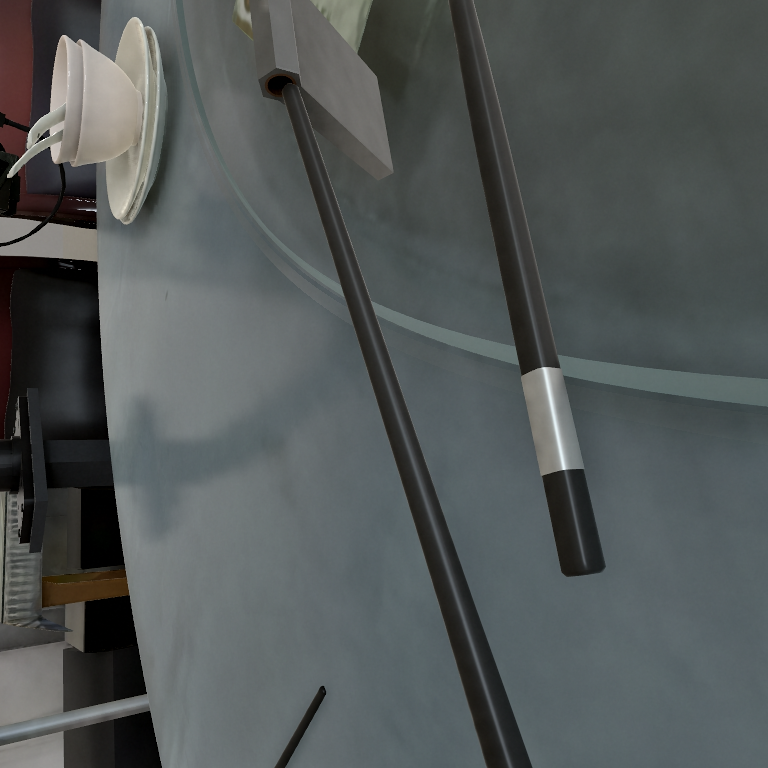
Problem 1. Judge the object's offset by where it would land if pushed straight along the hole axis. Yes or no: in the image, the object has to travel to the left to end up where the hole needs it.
Yes
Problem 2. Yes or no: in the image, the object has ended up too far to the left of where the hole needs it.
No
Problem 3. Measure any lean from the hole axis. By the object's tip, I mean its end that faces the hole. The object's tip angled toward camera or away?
away
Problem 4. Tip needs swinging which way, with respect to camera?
Toward the camera.
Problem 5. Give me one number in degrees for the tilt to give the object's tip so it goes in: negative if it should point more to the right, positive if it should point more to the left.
-8.6°
